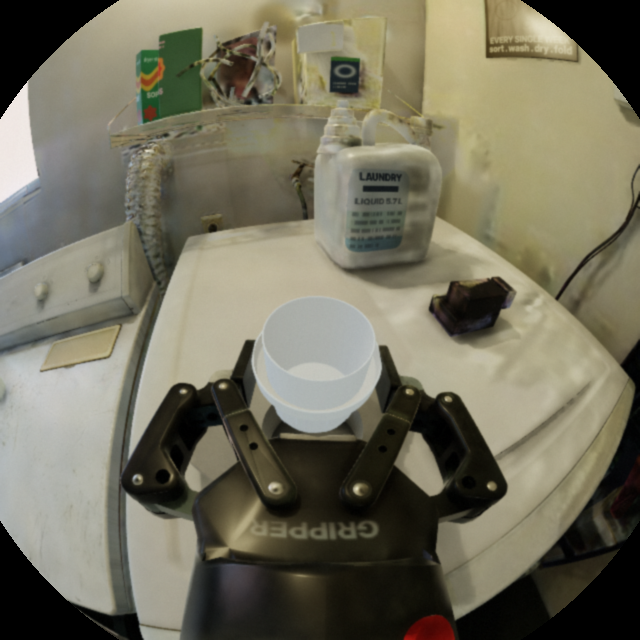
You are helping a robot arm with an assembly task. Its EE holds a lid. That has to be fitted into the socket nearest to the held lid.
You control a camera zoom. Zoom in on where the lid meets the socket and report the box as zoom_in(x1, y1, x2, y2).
zoom_in(170, 260, 420, 510)
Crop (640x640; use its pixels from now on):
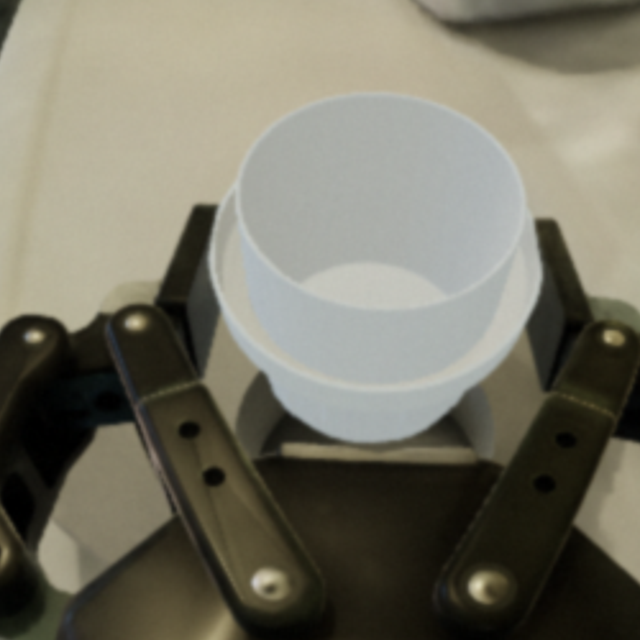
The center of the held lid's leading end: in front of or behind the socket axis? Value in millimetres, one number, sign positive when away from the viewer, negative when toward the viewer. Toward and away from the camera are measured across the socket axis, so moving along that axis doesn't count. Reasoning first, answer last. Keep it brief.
Leading end at [367, 346], socket at [364, 428]
Gap along the axis ≈ 4.8 mm
Pushed straight in, it lands at [368, 355]
Its miss has a component of 72.6 px away from the viewer
Scale that way ≈ 3.18 px/mm
Offset = 72.6 / 3.18 = 22.8 mm
So: 22.8
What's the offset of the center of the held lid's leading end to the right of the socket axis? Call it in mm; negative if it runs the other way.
2.0
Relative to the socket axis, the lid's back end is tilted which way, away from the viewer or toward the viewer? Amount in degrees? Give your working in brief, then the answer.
Leading end at [367, 346]
50 mm back along its center line: [378, 232]
If it were straight, that would be at [363, 217]
The difference has a component of 14.3 px toward the viewer
At about 3.33 px/mm, that's 14.3 / 3.33 = 4.3 mm
Its back end leans asin(4.3 / 50) = 5° that way, so its leading end points away from the viewer
So: Toward, 5°
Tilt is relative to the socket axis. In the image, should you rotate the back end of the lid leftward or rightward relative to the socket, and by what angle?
Leftward, 3°
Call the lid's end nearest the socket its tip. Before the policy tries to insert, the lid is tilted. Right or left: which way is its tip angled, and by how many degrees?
Left, 3 degrees
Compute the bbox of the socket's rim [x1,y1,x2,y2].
[234, 324, 493, 551]
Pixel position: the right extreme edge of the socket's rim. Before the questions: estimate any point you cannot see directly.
[493, 419]
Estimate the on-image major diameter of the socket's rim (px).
259 px
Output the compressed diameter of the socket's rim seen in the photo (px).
226 px
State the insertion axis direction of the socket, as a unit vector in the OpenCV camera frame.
[0.00, 0.77, 0.64]
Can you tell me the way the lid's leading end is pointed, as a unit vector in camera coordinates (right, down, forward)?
[-0.06, 0.71, 0.70]
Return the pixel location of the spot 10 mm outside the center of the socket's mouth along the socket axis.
[363, 410]
